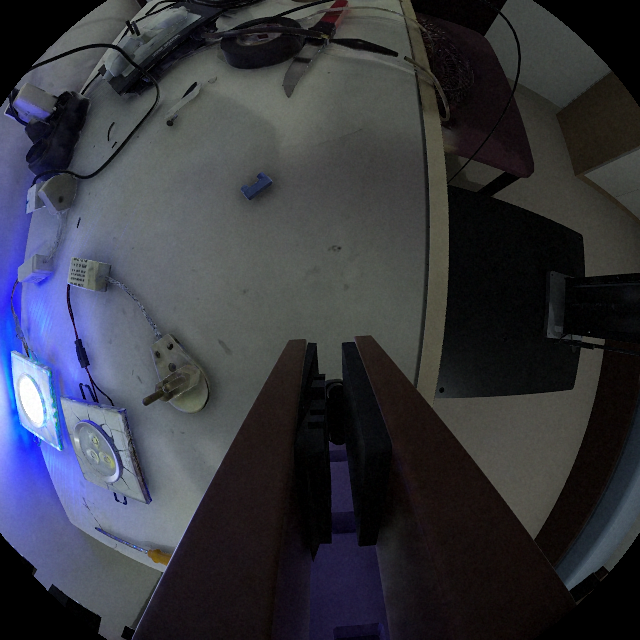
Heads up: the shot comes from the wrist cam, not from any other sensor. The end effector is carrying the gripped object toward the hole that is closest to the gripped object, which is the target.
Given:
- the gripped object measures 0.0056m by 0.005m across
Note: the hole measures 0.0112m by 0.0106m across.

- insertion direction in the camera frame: [0.05, 1.00, 0.05]
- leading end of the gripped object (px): (337, 441)
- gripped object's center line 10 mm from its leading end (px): (336, 408)
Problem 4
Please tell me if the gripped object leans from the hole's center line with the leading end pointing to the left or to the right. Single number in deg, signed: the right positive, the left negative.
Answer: 0
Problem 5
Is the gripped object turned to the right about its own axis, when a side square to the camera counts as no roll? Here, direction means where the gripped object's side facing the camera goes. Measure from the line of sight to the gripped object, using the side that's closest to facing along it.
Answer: yes
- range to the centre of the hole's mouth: 9.6 cm
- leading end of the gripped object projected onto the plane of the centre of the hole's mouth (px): (340, 526)
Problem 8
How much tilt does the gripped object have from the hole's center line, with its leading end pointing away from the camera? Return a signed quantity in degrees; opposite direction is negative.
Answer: 1
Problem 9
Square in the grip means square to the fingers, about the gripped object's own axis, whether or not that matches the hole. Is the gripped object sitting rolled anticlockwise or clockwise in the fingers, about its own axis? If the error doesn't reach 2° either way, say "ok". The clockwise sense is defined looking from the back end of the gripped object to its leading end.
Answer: anticlockwise
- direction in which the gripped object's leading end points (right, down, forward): [0.05, 1.00, 0.06]
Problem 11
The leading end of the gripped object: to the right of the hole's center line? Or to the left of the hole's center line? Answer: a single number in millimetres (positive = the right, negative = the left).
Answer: -2.2
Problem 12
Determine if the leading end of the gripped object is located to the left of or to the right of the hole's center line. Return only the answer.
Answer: left
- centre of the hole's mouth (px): (346, 522)
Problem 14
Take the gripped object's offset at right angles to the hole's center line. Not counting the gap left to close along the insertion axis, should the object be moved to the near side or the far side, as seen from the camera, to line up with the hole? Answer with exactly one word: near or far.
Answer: far
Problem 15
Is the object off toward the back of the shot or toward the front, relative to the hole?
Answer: Toward the front
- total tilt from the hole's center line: 1°
